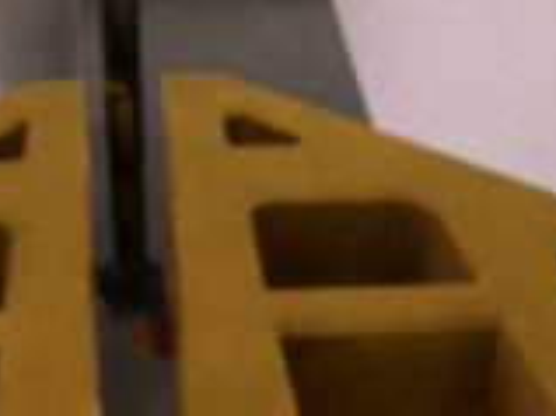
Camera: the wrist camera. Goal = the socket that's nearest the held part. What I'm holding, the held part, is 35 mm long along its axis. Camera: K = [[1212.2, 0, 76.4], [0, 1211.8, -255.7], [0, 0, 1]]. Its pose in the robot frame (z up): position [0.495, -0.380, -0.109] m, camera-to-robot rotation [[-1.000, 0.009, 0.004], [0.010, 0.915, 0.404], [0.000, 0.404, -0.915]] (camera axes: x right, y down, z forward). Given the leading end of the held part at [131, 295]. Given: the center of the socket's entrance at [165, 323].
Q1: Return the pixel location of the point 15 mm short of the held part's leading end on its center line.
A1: [125, 157]
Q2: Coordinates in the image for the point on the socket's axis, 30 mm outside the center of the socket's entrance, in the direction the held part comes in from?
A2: [149, 35]
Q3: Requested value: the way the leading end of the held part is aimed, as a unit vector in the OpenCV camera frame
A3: [0.05, 0.90, 0.44]
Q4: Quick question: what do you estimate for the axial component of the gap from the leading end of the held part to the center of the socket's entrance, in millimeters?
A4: 5.6
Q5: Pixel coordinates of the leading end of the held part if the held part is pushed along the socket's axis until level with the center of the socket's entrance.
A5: [134, 344]
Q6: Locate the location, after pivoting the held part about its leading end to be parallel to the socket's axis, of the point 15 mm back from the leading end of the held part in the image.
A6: [121, 152]
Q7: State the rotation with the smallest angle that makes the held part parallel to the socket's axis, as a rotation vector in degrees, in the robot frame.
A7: [2, 0, 1]
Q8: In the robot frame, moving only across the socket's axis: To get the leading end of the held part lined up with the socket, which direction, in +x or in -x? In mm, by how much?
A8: 2.7 mm -x
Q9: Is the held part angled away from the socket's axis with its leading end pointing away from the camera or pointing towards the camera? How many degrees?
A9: 2° away
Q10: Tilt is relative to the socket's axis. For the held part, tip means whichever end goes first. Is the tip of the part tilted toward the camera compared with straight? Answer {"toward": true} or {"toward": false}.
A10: {"toward": false}
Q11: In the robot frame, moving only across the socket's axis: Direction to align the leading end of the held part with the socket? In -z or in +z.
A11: -z
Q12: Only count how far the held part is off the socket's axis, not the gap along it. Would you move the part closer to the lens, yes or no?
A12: No
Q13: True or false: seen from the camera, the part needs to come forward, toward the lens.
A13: False
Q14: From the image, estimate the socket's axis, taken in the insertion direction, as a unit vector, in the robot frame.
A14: [-0.06, 1.00, 0.00]
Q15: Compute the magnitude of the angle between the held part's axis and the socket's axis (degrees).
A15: 2
